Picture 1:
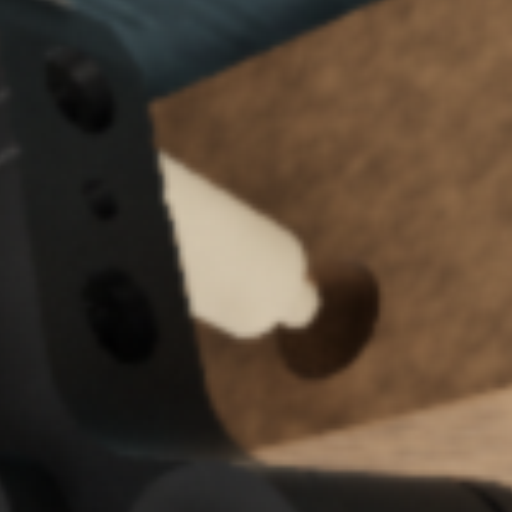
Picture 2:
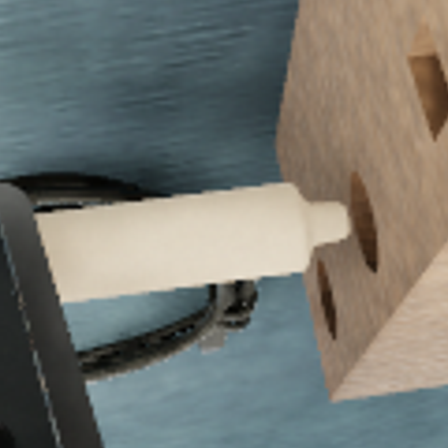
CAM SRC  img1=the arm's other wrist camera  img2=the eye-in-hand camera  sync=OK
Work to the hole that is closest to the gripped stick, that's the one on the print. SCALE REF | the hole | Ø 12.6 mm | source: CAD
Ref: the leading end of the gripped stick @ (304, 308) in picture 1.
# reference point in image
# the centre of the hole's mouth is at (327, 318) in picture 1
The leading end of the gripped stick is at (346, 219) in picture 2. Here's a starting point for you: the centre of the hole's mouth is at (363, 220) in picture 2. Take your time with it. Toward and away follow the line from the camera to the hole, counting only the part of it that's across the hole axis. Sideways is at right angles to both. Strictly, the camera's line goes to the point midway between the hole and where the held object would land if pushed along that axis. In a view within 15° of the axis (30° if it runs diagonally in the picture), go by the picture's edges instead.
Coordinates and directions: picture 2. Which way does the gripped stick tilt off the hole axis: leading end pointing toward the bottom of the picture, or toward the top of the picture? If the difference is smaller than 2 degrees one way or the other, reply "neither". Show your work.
Leading end at (346, 219)
30 mm back along its center line: (118, 248)
If it were straight, that would be at (118, 251)
The difference has a component of 2.9 px toward the top of the picture
At about 8.29 px/mm, that's 2.9 / 8.29 = 0.3 mm
Its tail end leans asin(0.3 / 30) = 1° that way, so its leading end points toward the bottom of the picture
So: neither
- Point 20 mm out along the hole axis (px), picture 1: (185, 240)
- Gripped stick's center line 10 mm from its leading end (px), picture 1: (236, 269)
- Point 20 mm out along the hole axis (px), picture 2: (210, 242)
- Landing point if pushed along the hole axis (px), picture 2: (360, 217)
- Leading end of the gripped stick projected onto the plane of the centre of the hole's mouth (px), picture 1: (316, 314)
